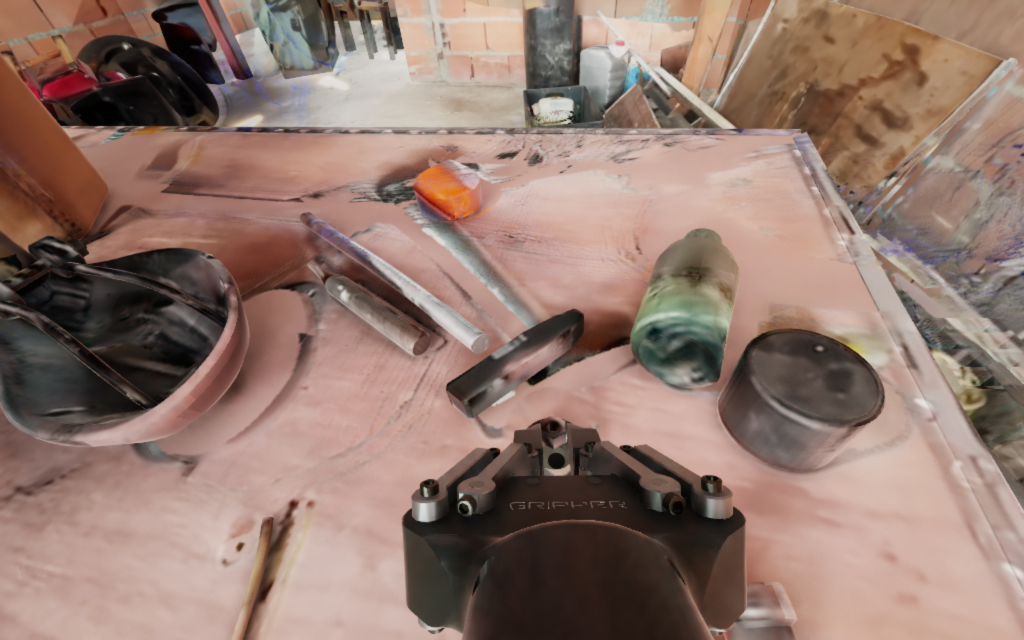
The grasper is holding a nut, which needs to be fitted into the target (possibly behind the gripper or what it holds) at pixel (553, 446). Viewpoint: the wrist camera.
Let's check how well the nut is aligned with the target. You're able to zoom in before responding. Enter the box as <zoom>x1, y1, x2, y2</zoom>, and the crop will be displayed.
<zoom>470, 390, 580, 500</zoom>
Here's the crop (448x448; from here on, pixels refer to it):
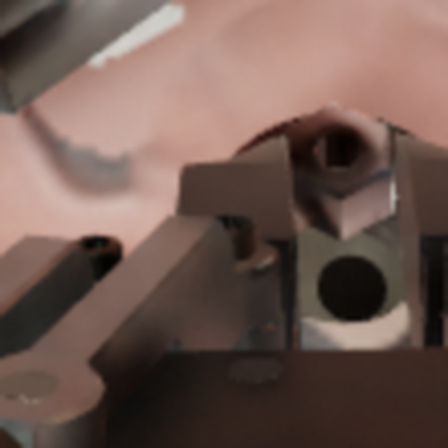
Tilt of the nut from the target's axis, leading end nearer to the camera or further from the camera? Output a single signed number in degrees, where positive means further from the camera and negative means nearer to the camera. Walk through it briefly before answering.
Leading end at (337,193)
10 mm back along its center line: (337,146)
If it were straight, that would be at (339,156)
The difference has a component of 10.6 px further from the camera
At about 6.87 px/mm, that's 10.6 / 6.87 = 1.5 mm
Its rear end leans asin(1.5 / 10) = 9° that way, so its leading end points nearer to the camera
Final answer: -9
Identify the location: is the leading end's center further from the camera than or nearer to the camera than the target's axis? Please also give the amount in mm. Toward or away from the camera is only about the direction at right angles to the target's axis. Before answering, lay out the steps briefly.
Leading end at (337,193), target at (340,231)
Gap along the axis ≈ 3.6 mm
Pushed straight in, it lands at (337,206)
Its miss has a component of 24.6 px further from the camera
Scale that way ≈ 6.83 px/mm
Offset = 24.6 / 6.83 = 3.6 mm
Final answer: 3.6 mm further
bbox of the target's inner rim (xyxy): [246, 147, 435, 322]
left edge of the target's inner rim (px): (246,225)
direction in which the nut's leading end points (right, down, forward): [0.07, 0.79, 0.60]
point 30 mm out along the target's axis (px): (344,116)
